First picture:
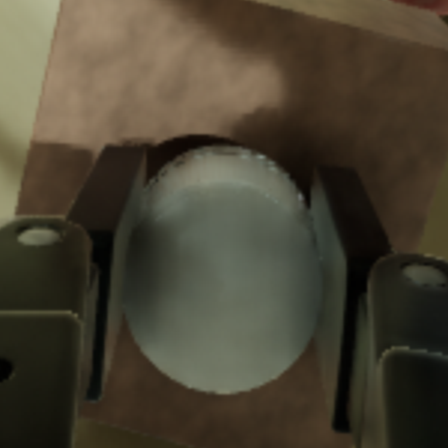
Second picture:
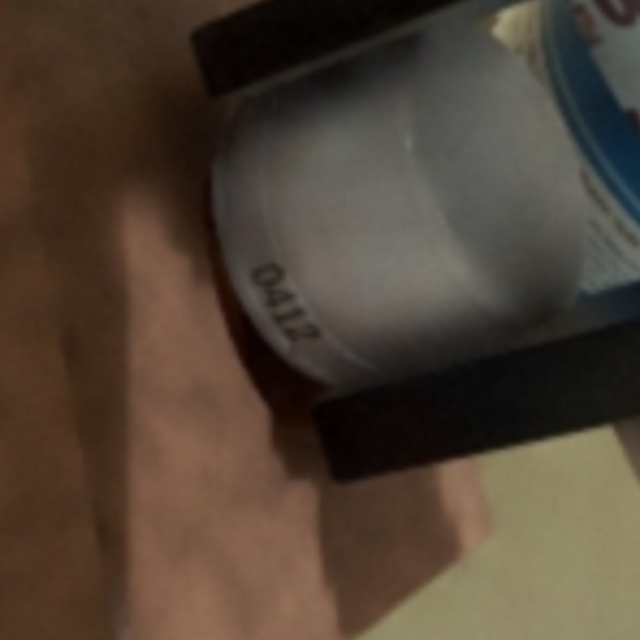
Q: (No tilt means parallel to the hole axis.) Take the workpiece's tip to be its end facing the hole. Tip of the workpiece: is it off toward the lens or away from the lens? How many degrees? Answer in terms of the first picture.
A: Away from the lens, 17°
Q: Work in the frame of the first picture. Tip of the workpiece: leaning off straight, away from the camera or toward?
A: Away
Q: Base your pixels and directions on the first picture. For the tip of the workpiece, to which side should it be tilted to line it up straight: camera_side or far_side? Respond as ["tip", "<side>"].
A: ["tip", "camera_side"]
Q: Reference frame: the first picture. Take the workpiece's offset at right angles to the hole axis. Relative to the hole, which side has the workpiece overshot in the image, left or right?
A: Right
